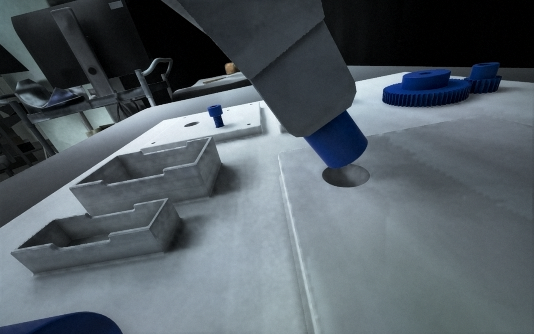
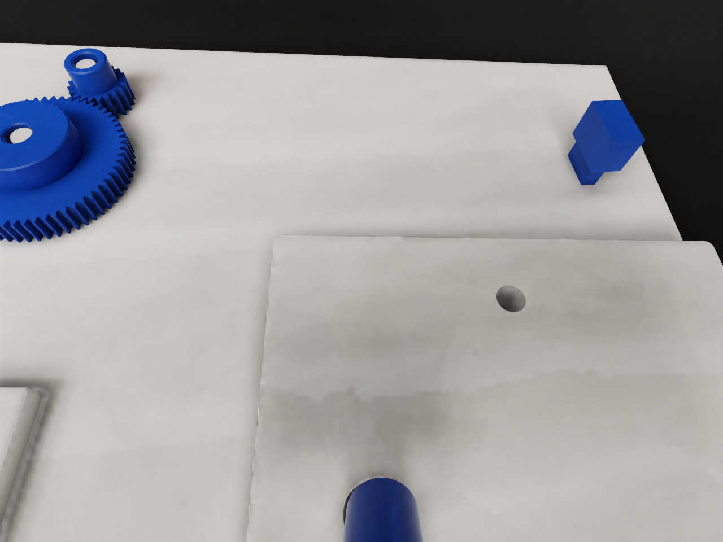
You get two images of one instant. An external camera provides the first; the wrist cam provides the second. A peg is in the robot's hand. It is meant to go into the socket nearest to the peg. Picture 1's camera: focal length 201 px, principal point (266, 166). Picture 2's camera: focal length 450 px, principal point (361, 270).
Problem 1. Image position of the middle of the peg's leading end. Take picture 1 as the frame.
(346, 153)

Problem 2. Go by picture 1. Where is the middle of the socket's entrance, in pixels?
(345, 174)

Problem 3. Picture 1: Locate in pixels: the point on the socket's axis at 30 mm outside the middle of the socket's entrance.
(345, 92)

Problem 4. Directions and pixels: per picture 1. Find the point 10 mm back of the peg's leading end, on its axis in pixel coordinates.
(330, 132)

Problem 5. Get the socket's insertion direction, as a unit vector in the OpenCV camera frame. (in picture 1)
[0.18, 0.86, 0.47]

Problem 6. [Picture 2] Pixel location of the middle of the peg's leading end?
(382, 511)

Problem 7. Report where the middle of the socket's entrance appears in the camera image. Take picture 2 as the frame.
(378, 514)

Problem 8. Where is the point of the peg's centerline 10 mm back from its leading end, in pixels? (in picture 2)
(382, 539)

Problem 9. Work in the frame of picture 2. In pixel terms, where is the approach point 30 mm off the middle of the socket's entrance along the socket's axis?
(392, 511)

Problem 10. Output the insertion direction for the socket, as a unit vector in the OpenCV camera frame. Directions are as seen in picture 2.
[-0.05, 0.49, 0.87]

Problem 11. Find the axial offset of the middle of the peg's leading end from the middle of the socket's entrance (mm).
9 mm

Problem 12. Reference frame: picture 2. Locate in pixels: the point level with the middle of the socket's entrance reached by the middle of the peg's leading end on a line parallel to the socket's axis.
(378, 512)

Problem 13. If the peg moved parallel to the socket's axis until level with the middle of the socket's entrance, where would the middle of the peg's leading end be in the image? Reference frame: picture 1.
(346, 174)

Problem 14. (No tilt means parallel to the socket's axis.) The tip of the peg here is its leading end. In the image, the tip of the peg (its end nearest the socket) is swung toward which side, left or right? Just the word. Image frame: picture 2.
right

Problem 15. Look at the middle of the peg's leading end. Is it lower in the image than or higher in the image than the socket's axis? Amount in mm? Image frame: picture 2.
0 mm

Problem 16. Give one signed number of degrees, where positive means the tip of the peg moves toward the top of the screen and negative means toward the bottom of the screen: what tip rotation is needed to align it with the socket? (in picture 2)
-31
